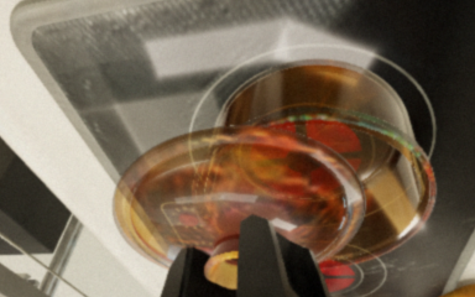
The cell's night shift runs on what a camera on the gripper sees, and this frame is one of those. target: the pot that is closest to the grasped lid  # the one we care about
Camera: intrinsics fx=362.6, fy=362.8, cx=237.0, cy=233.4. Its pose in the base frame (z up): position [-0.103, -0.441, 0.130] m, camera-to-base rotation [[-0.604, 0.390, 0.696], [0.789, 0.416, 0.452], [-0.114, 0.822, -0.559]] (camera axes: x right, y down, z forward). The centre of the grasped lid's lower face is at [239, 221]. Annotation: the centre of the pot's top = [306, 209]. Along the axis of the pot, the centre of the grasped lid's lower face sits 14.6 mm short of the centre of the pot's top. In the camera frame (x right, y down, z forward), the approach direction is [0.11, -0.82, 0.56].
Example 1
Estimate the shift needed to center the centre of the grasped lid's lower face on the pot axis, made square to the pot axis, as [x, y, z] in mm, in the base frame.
[-8.3, 24.1, 0.0]
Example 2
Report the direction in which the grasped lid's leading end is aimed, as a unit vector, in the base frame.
[0.07, -0.10, -0.99]
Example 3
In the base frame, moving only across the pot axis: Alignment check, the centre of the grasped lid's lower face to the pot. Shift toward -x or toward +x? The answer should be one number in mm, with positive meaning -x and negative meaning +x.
8.3
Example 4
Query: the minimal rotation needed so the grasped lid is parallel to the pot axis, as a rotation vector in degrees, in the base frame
[6, 4, 0]
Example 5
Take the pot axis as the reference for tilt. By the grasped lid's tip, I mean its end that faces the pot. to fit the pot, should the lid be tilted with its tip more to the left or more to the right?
right
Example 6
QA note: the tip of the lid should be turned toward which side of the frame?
Right
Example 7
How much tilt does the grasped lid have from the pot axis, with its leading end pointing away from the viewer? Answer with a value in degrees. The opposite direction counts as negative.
-0.6
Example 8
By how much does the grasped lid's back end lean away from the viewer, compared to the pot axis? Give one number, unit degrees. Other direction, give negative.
0.6
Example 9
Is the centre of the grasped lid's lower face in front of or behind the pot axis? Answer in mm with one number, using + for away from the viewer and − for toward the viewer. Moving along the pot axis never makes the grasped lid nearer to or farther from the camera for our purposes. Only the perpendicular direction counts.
-9.1
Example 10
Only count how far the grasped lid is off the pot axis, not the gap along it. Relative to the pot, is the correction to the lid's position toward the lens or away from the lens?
Away from the lens
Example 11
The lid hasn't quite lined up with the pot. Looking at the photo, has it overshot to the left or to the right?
It has overshot to the left.
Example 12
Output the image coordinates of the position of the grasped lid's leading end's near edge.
[233, 123]
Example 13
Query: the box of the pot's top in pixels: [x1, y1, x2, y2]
[196, 117, 429, 265]
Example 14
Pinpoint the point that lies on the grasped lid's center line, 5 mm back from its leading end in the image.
[239, 233]
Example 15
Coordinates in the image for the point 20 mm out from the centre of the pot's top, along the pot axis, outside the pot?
[305, 254]
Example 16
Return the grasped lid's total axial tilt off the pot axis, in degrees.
7.3
